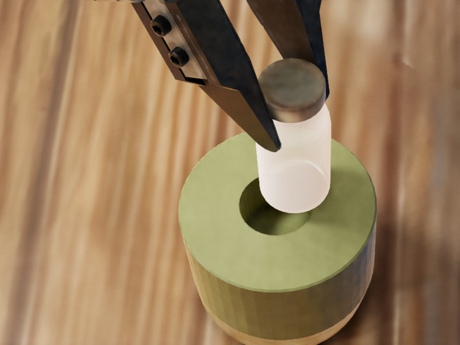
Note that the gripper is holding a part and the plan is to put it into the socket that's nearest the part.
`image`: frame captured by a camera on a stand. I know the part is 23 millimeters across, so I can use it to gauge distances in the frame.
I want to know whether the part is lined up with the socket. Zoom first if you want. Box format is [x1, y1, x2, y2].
[190, 80, 410, 300]
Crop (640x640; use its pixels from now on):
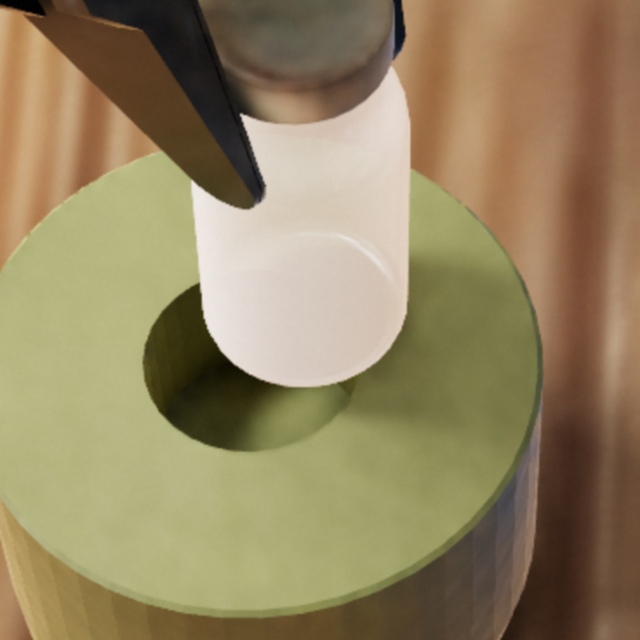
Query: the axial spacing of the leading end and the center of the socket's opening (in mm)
3
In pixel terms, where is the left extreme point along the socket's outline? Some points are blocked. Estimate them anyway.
(142, 368)
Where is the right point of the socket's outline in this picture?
(360, 348)
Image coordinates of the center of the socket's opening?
(251, 358)
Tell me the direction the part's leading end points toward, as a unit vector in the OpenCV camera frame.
[0.08, 0.58, 0.81]
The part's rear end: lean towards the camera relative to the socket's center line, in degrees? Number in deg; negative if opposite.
0
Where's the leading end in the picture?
(304, 308)
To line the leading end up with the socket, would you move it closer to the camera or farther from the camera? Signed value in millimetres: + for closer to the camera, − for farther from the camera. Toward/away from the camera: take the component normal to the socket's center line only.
4
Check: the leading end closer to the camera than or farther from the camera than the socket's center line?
farther
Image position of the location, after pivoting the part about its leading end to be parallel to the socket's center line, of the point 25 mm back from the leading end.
(294, 173)
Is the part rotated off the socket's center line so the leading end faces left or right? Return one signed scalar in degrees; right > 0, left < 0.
-1
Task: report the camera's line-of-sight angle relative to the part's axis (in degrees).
35
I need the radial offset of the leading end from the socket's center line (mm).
8
